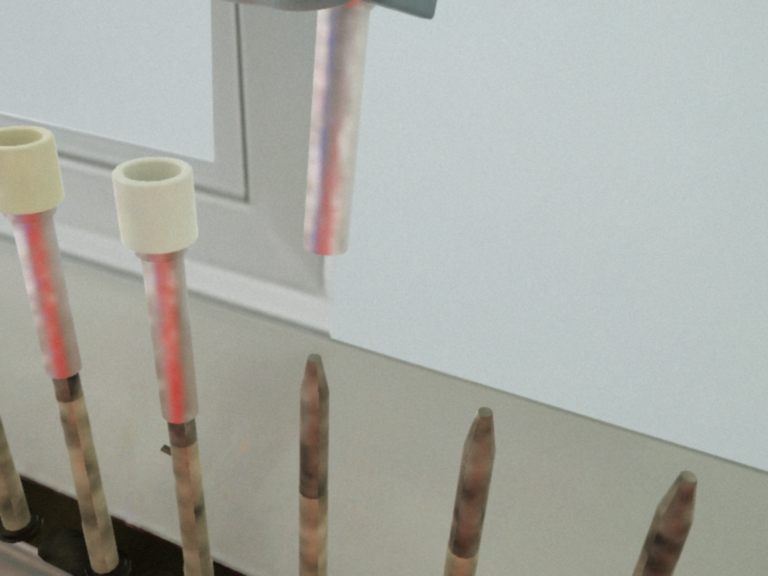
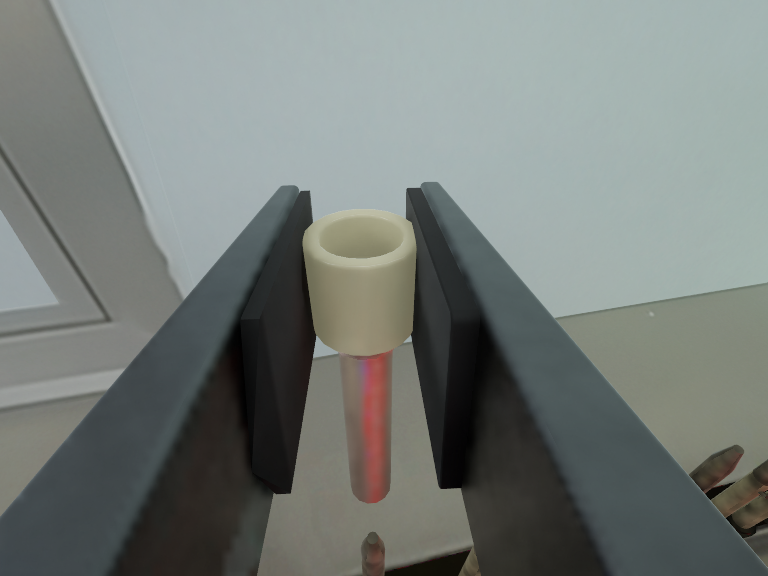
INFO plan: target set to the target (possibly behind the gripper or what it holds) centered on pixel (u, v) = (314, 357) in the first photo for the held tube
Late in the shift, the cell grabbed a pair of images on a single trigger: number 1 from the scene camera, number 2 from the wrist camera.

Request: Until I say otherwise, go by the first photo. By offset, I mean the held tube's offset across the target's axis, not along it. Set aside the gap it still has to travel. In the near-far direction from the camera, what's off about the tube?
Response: It's too far from the camera.
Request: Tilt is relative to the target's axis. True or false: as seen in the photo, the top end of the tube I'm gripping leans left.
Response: False
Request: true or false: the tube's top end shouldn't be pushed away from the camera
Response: true
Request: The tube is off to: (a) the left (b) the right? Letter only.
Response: b
